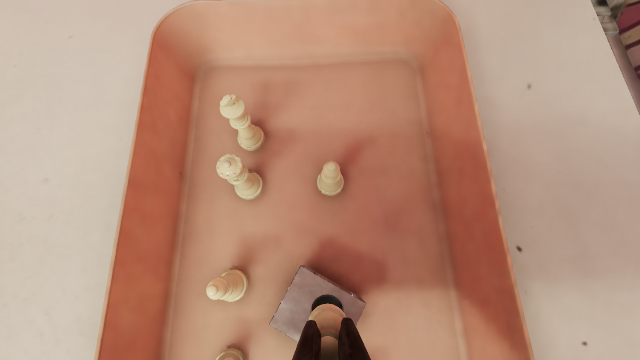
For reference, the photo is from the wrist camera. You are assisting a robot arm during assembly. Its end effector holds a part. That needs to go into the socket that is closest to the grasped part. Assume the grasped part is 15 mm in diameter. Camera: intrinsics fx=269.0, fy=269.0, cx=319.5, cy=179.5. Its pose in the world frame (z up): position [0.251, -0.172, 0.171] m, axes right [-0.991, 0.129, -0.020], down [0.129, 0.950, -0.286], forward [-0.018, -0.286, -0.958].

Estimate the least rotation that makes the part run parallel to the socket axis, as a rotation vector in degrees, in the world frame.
[13, -2, 0]
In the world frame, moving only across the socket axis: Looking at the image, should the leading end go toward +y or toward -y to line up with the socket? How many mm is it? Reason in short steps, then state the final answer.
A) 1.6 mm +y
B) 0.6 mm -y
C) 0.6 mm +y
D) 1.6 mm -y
Move to the right ≈ -0.1 mm, along [-0.99, 0.13, 0.00]
Move toward the bottom of the picture ≈ 1.6 mm, along [0.13, 0.99, 0.00]
y: -0.1 × 0.13 + 1.6 × 0.99 = 1.6 mm
Answer: A
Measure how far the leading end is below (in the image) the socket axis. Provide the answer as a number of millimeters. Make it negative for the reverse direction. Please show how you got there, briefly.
Leading end at [327, 323], socket at [327, 312]
Gap along the axis ≈ 31.1 mm
Pushed straight in, it lands at [327, 309]
Its miss has a component of 3.5 px toward the top of the picture
Scale that way ≈ 2.21 px/mm
Offset = 3.5 / 2.21 = 1.6 mm
Answer: -1.6
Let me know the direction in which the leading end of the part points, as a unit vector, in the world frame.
[-0.04, -0.23, -0.97]
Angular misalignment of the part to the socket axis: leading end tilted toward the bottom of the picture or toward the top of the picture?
up
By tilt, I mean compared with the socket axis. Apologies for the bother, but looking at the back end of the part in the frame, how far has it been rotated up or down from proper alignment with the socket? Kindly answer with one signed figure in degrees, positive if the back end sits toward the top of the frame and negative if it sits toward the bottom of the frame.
-13°
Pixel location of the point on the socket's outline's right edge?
[344, 312]
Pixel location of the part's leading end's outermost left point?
[308, 323]
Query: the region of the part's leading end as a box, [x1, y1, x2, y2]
[308, 303, 347, 343]
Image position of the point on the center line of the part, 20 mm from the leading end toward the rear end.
[327, 353]
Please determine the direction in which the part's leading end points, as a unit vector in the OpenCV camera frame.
[0.03, 0.06, 1.00]
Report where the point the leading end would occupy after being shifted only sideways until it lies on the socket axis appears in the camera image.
[327, 327]
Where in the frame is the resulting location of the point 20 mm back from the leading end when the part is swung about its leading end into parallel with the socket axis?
[328, 337]
